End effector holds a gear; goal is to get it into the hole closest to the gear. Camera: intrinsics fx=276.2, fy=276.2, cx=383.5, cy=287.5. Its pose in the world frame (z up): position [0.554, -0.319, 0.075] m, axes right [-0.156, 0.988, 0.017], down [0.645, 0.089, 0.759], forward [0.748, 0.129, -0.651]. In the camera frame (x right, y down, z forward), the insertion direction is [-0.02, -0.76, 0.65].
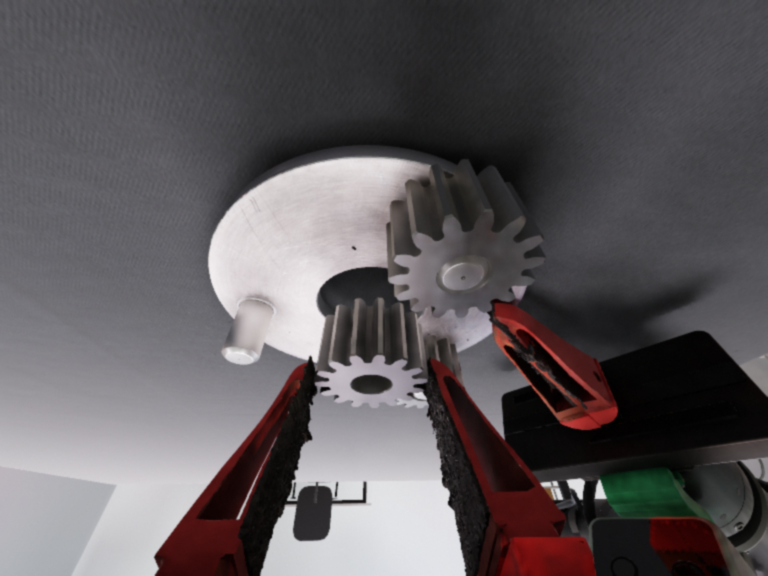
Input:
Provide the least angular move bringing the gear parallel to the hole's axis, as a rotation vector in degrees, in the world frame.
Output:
[-1, 5, 0]

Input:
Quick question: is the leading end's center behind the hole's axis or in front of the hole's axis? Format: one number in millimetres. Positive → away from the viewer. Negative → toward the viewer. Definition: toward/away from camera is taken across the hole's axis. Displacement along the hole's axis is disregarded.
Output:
0

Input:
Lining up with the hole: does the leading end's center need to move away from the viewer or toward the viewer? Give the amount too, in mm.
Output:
0 mm

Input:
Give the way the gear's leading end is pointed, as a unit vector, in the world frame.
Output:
[0.08, 0.02, -1.00]

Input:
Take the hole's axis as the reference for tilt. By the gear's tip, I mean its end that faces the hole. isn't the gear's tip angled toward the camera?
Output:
no

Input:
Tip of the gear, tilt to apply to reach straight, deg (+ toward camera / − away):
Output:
5°
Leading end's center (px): (372, 330)
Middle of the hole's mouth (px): (372, 306)
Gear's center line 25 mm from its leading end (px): (371, 384)
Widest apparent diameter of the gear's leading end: 98 px
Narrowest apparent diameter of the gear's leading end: 59 px
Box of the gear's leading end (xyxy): [323, 296, 421, 355]
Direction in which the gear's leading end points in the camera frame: [-0.01, -0.70, 0.71]
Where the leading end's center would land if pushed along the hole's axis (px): (372, 306)
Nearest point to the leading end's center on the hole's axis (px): (372, 329)
